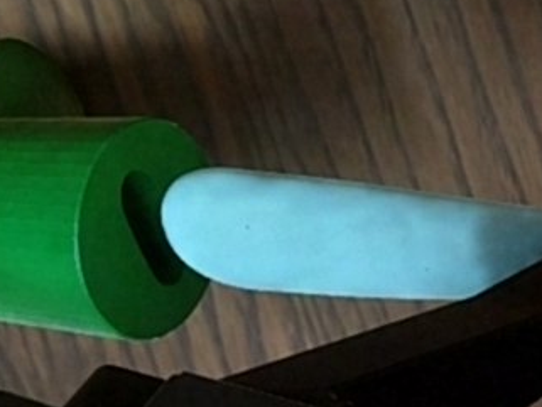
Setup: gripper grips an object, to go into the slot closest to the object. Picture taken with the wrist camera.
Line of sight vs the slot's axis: 49°
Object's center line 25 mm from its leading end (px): [306, 235]
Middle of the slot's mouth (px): [153, 228]
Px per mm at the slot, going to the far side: 3.7
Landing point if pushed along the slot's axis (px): [111, 218]
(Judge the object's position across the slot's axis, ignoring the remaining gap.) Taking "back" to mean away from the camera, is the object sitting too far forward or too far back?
too far forward
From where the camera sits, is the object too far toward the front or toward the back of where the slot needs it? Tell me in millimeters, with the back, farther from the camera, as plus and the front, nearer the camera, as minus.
-11.0 mm
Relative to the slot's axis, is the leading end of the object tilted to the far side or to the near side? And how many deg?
7° to the near side
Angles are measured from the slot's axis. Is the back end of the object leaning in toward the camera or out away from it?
away
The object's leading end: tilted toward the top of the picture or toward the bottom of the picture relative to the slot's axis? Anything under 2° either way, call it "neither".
neither
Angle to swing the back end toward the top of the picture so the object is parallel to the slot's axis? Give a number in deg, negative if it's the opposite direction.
1
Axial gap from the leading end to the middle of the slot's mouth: 12.5 mm
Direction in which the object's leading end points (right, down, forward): [-0.82, 0.00, 0.57]
